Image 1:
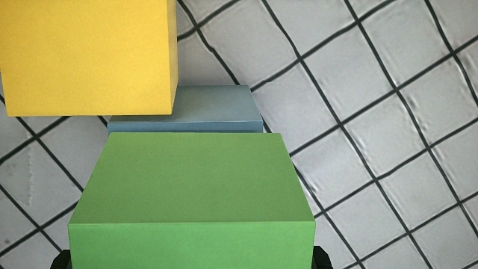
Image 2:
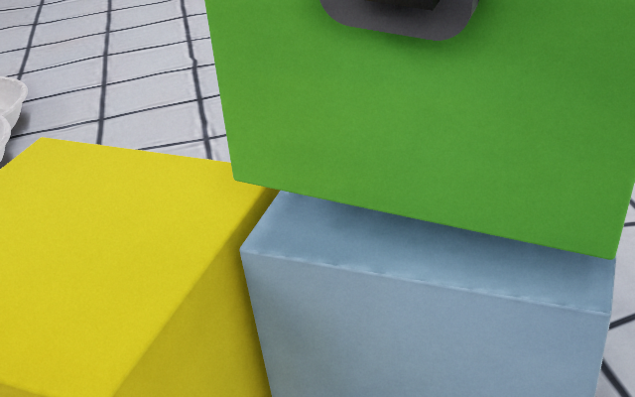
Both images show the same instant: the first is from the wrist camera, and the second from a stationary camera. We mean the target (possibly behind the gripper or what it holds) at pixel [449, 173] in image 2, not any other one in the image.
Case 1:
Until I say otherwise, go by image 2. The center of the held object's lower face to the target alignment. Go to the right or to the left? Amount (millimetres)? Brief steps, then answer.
Leading end at (454, 119), target at (449, 173)
Gap along the axis ≈ 11.4 mm
Pushed straight on, it lands at (454, 163)
Its miss has a component of 4.2 px to the right
Scale that way ≈ 4.61 px/mm
Offset = 4.2 / 4.61 = 0.9 mm
=> left, 0.9 mm
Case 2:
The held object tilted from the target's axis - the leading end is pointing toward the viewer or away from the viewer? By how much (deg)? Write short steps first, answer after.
If it were straight, the held object would be seen about 60° from end-on
It's seen about 59° from end-on
Its back end leans 60 - 59 = 1° toward the viewer, so its leading end points away from the viewer
=> away, 1 degree
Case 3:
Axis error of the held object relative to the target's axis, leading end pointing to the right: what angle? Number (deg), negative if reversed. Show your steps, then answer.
Leading end at (454, 119)
10 mm back along its center line: (457, 77)
If it were straight, that would be at (455, 77)
The difference has a component of 2.4 px to the right
At about 4.97 px/mm, that's 2.4 / 4.97 = 0.5 mm
Its back end leans asin(0.5 / 10) = 3° that way, so its leading end points to the left
=> -3
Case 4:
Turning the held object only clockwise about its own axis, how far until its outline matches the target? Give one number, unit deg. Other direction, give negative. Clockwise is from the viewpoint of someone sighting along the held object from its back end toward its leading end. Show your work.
Across its leading end, its midline runs from (304, 96) to (630, 146)
Matched to the target, that would run from (303, 97) to (630, 144)
So it's rolled about 1° clockwise
=> -1
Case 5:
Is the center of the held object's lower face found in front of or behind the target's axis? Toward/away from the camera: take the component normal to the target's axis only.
behind
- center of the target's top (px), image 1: (188, 193)
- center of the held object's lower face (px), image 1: (196, 204)
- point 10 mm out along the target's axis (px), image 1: (187, 202)
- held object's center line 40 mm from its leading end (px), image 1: (195, 259)
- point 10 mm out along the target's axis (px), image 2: (450, 134)
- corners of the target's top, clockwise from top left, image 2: (350, 86), (630, 110), (613, 316), (235, 248)
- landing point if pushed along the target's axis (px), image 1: (196, 193)
